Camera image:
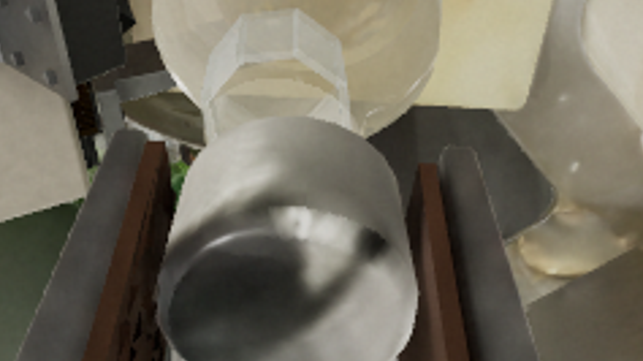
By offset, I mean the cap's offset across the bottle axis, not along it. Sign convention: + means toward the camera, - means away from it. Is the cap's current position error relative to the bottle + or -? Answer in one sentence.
The error is -.

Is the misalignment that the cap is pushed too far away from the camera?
Yes

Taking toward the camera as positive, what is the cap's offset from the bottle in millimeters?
-3 mm

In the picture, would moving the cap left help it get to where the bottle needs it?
Yes
